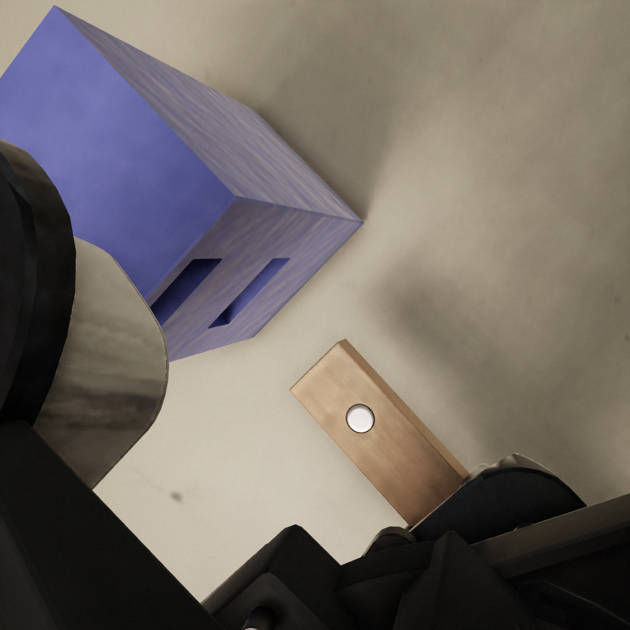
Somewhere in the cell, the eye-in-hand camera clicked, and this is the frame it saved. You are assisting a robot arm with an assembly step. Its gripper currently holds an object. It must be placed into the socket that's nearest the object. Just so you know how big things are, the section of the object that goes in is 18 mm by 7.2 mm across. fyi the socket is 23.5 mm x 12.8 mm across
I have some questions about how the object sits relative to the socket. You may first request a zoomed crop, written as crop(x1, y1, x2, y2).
crop(170, 250, 520, 600)
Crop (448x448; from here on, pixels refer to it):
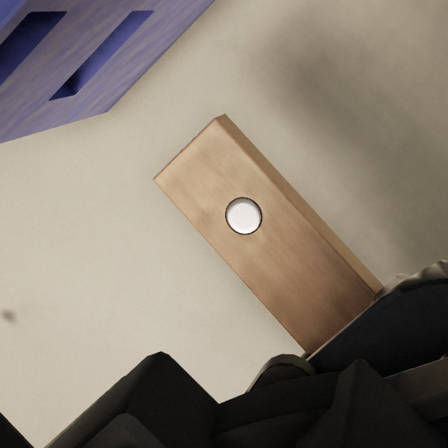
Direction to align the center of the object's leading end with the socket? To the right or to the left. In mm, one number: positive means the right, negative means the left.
-0.2
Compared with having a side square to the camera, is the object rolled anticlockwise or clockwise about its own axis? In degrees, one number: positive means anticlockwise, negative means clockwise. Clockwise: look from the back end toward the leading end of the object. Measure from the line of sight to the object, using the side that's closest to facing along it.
18.7
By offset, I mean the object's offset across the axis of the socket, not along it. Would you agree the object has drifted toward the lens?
No
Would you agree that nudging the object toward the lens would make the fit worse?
No
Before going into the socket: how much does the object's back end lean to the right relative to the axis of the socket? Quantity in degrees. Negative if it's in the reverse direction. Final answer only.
-0.4
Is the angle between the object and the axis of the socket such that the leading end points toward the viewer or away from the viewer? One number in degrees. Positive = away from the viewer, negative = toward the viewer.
0.3
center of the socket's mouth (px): (102, 55)
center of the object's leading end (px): (188, 146)
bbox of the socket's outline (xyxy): [47, 10, 155, 101]
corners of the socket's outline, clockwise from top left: (132, 10), (155, 10), (75, 94), (47, 101)
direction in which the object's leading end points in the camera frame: [-0.67, -0.73, 0.15]
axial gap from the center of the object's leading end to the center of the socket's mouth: 22.7 mm
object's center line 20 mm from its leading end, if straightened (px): (259, 223)
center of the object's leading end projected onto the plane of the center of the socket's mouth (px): (109, 61)
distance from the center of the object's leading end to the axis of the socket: 8.5 mm
